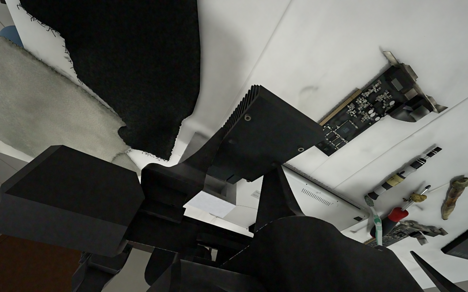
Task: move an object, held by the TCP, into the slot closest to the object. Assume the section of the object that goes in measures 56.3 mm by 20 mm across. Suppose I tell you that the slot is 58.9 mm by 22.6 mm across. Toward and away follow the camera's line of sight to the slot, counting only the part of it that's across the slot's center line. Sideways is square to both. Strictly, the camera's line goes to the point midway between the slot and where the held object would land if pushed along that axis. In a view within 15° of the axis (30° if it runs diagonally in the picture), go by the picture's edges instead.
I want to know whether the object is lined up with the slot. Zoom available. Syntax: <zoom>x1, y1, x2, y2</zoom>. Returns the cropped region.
<zoom>170, 60, 340, 230</zoom>
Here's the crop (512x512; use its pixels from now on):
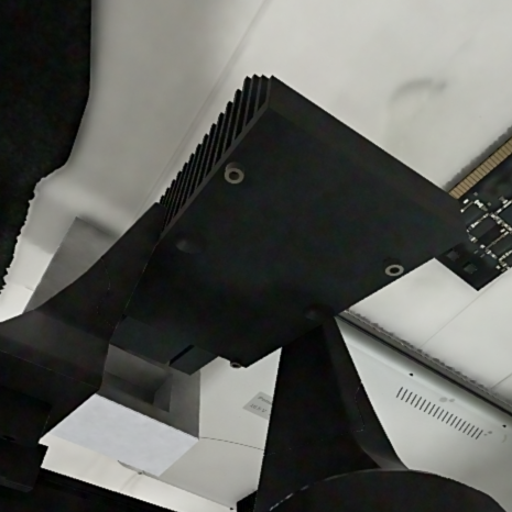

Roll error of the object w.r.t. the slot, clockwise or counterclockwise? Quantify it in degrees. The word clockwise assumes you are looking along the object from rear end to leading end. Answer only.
counterclockwise, 1.5 degrees

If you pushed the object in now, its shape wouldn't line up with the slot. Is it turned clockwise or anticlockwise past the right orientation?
It's turned anticlockwise past it.

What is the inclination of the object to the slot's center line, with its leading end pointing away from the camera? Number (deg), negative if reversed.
17.0

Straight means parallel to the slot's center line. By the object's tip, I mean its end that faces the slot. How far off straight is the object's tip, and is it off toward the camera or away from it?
17.0°, away from the camera

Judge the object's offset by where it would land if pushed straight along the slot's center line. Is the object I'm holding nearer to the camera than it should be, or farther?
It's farther than it should be.

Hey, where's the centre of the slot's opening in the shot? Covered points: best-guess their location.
(114, 366)

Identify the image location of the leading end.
(142, 333)

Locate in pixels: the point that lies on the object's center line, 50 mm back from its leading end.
(194, 283)

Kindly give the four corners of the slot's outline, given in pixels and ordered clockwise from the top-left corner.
(61, 321), (172, 373), (169, 412), (45, 358)

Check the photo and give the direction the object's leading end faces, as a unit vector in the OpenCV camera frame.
[-0.48, 0.51, 0.71]

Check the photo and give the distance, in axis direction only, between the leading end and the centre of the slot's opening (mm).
11 mm

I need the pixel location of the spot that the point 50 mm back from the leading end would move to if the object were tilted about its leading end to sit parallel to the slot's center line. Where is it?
(201, 260)

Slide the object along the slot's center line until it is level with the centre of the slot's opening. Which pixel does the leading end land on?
(130, 347)

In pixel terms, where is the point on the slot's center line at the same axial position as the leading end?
(126, 352)
